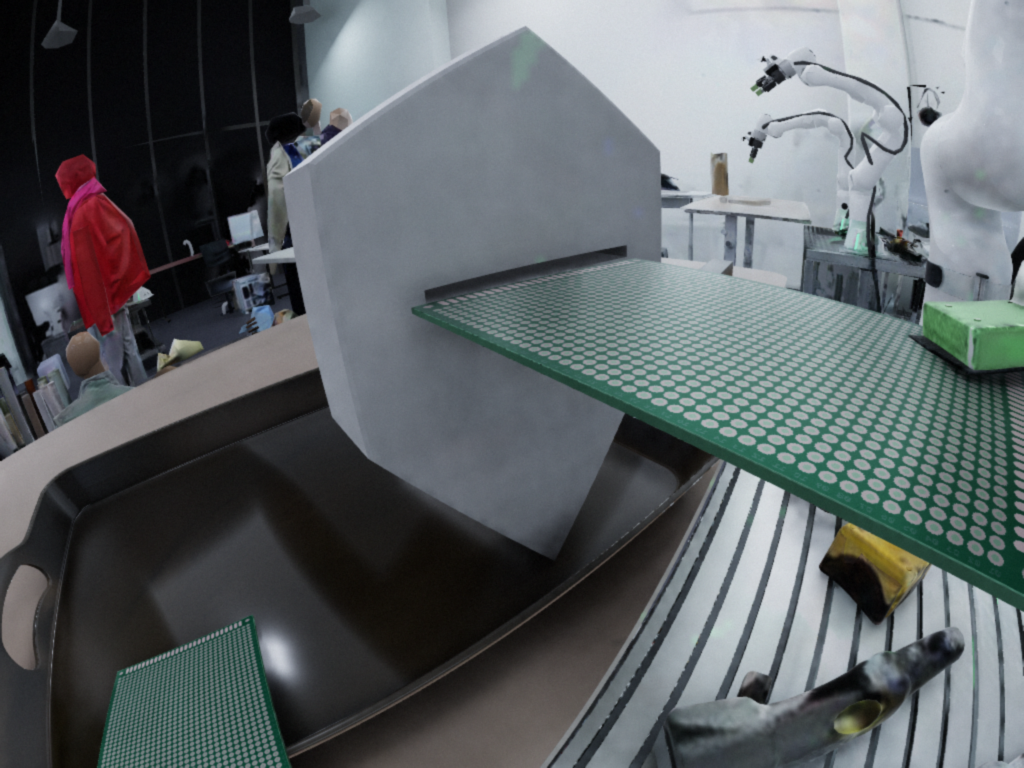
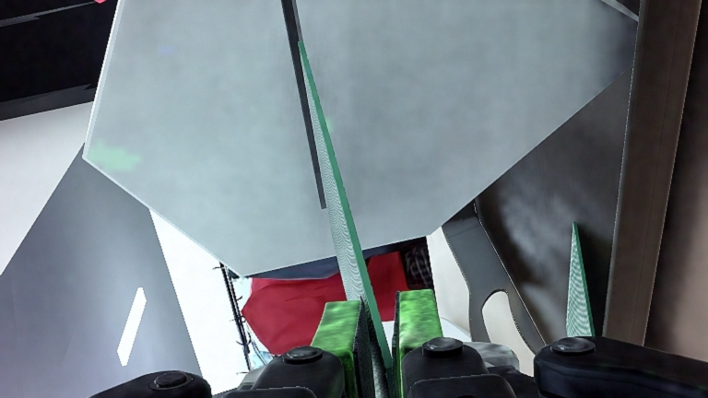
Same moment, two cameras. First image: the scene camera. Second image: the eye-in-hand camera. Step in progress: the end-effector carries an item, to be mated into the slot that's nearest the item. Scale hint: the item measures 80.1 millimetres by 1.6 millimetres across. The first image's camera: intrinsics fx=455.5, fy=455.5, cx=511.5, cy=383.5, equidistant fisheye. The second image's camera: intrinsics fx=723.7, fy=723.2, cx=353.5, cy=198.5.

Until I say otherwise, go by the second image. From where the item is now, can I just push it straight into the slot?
Not yet. Swing the item's rear end 4° closer to the camera, pivoting on its leading end. Move the item 8.9 mm closer to the camera. Then push it straight in.
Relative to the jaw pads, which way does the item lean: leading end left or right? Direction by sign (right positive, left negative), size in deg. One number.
-10
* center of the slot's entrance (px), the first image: [544, 268]
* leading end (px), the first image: [542, 279]
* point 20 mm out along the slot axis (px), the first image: [593, 277]
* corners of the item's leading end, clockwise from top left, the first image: [411, 307], [634, 258], [634, 262], [412, 313]
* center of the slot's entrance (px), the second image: [309, 112]
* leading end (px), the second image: [318, 147]
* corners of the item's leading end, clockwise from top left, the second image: [297, 41], [302, 40], [335, 232], [331, 233]
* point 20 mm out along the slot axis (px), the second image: [318, 143]
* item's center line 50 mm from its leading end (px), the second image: [344, 250]
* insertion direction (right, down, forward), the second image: [-0.19, -0.58, 0.79]
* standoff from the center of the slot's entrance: 8.9 mm
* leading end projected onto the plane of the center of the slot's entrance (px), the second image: [314, 134]
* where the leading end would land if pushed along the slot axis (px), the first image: [522, 275]
